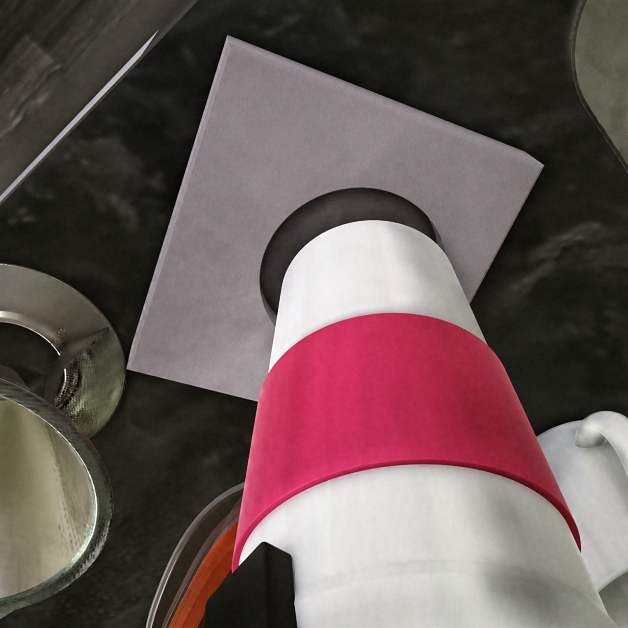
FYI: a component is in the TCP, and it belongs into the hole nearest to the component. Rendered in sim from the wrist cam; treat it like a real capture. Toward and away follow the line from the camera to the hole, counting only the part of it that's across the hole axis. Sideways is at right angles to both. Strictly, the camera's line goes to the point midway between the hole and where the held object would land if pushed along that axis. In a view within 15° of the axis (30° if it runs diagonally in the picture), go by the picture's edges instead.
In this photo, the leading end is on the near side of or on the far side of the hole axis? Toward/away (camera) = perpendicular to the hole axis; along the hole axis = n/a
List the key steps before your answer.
Leading end at (368, 294), hole at (353, 278)
Gap along the axis ≈ 7.1 mm
Pushed straight in, it lands at (364, 286)
Its miss has a component of 11.0 px to the far side
Scale that way ≈ 2.23 px/mm
Offset = 11.0 / 2.23 = 4.9 mm
Final answer: Far side
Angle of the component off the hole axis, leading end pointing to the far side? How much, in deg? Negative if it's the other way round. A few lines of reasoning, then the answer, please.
Leading end at (368, 294)
50 mm back along its center line: (379, 382)
If it were straight, that would be at (396, 363)
The difference has a component of 12.9 px to the far side
At about 2.49 px/mm, that's 12.9 / 2.49 = 5.2 mm
Its tail end leans asin(5.2 / 50) = 6° that way, so its leading end points to the near side
Final answer: -6
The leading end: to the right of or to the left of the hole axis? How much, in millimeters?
Right, 2.9 mm
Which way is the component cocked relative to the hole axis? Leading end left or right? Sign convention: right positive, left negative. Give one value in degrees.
8
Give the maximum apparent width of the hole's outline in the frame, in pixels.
189 px
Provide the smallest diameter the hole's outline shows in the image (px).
167 px
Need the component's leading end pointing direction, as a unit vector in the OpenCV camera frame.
[-0.01, -0.60, 0.80]
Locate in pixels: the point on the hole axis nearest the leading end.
(357, 286)
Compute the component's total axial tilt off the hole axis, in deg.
10 deg
